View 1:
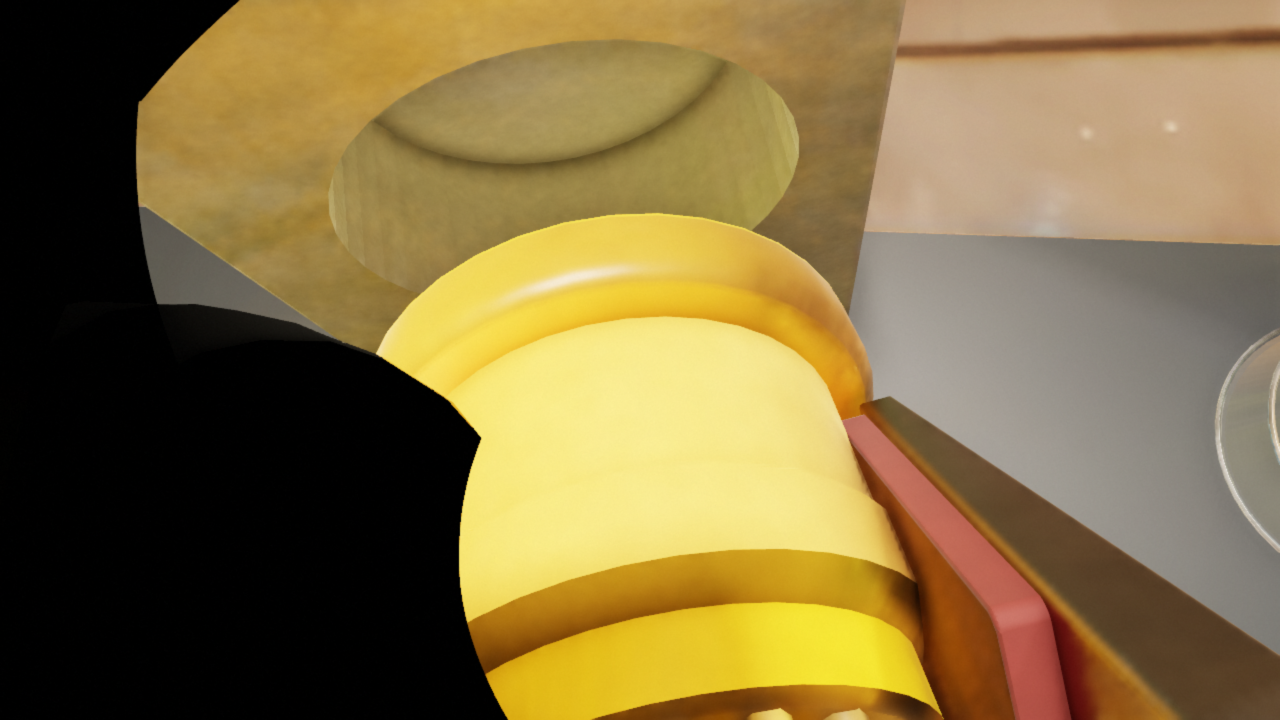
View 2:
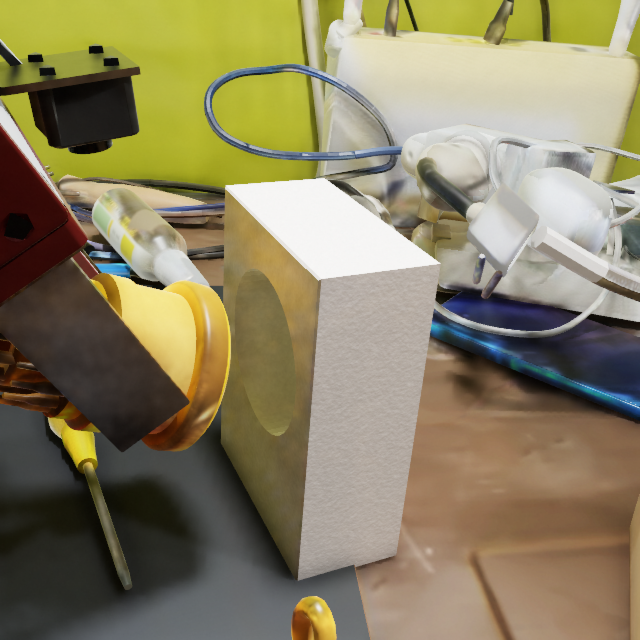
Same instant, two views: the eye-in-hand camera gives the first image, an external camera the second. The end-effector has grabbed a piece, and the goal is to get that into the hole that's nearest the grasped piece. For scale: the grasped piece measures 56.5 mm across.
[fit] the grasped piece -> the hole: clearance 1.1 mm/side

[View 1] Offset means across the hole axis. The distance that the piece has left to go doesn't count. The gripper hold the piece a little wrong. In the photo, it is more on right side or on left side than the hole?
Right side
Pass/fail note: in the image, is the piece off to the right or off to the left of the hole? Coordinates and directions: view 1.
Off to the right
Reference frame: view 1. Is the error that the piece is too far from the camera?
Yes
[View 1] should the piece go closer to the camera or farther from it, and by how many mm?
closer to the camera, 0.9 mm
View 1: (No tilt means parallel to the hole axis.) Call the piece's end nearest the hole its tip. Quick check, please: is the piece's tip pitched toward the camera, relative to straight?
No
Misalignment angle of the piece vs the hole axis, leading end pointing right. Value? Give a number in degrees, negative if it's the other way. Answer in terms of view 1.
0
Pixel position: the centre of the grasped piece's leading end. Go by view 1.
(615, 397)
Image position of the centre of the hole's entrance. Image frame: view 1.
(572, 205)
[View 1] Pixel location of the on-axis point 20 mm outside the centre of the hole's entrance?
(598, 348)
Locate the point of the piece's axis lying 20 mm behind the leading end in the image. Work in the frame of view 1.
(642, 544)
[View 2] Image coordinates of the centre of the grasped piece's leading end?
(190, 367)
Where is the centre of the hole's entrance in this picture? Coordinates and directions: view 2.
(262, 352)
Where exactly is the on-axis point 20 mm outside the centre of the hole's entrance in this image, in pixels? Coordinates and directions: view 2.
(207, 361)
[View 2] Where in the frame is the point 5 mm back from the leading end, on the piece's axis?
(176, 365)
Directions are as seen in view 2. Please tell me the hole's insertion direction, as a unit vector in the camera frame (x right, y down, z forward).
[0.91, -0.14, 0.40]
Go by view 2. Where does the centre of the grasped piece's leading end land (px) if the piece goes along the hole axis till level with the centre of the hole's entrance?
(263, 355)
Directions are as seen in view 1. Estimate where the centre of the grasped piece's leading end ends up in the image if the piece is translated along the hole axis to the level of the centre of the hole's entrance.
(579, 207)
